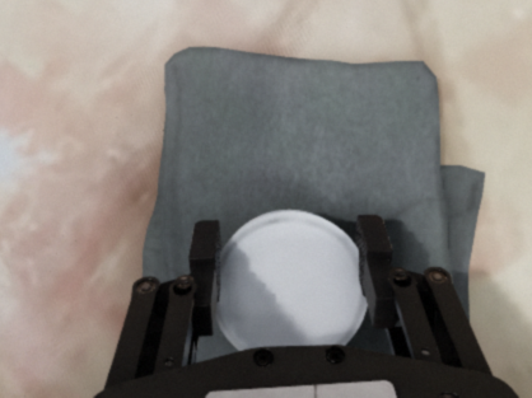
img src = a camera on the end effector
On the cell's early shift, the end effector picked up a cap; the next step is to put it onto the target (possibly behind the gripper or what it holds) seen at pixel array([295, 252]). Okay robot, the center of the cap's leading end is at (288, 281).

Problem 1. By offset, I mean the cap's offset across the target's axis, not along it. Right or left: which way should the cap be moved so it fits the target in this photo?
left
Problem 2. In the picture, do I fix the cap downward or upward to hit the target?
Fix it upward in the picture.
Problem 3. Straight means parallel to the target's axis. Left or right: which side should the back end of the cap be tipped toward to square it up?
Left
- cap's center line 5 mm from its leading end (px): (289, 285)
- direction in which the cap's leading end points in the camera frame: [-0.03, -0.05, 1.00]
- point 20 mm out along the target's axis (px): (283, 269)
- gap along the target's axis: 15.5 mm
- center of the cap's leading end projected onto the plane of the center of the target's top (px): (297, 266)
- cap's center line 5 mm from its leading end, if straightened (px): (285, 286)
